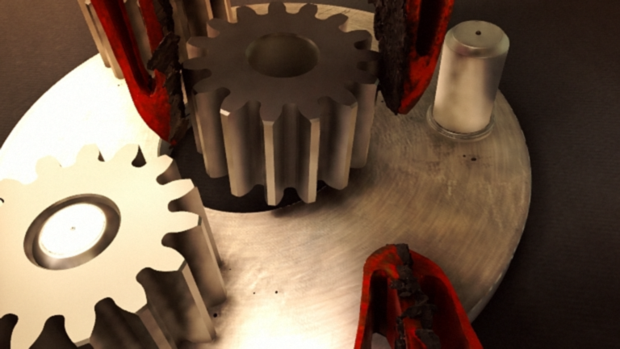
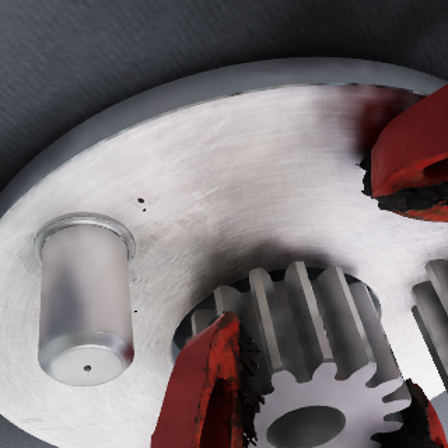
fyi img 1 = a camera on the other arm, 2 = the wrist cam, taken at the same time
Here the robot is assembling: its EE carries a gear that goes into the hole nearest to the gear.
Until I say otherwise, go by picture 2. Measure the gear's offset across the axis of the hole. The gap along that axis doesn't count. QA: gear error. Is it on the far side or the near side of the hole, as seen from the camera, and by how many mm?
Near side, 10.0 mm
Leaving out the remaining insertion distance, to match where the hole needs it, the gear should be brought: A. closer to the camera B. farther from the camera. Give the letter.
B
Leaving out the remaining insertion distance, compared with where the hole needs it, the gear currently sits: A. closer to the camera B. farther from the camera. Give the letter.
A
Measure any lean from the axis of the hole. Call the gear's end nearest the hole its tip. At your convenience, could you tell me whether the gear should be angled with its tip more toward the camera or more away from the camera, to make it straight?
Toward
